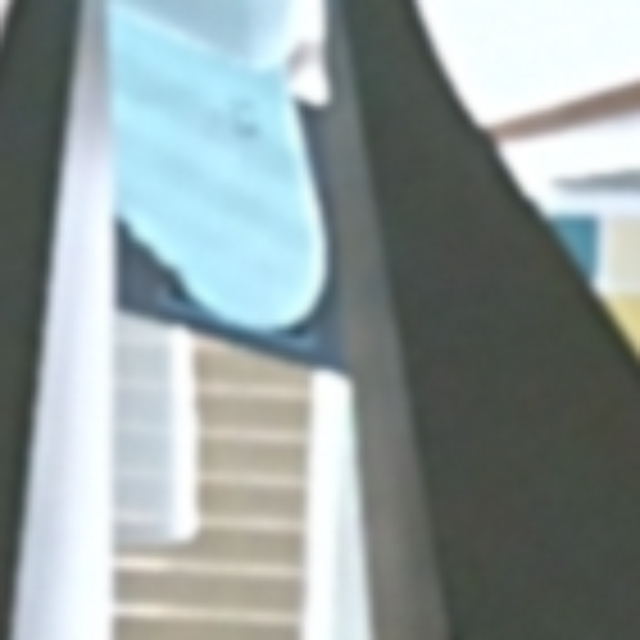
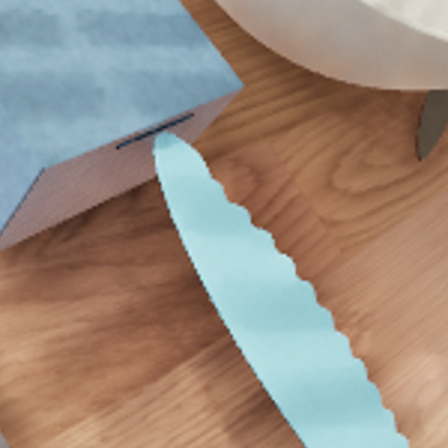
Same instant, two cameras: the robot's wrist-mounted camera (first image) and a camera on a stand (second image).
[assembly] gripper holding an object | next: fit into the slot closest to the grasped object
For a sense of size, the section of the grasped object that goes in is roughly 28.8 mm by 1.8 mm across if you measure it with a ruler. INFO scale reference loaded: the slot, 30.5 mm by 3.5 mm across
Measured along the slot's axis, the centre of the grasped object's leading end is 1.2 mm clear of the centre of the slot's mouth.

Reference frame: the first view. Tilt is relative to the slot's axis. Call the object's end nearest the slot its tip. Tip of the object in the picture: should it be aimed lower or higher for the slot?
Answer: higher
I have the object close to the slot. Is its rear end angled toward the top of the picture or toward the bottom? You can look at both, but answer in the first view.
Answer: Top
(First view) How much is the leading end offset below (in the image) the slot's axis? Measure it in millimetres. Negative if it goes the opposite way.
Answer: -0.1
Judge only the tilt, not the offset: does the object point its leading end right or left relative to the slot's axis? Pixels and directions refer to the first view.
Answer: right
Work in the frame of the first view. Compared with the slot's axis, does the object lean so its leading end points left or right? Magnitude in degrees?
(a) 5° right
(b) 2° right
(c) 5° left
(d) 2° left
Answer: b
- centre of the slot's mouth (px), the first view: [236, 318]
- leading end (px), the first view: [237, 317]
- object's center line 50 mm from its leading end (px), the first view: [227, 251]
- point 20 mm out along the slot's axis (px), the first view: [236, 322]
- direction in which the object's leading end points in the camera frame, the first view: [0.07, 0.41, 0.91]
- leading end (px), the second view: [159, 133]
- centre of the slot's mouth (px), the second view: [157, 130]
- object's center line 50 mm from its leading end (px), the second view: [254, 292]
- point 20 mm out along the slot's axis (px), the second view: [201, 190]
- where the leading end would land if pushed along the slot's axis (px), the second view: [156, 130]
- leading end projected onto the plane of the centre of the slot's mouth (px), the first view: [237, 317]
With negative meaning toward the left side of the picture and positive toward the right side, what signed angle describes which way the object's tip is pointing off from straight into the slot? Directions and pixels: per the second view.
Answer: +5°
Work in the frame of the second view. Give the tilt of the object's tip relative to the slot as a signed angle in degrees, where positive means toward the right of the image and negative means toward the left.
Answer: +5°
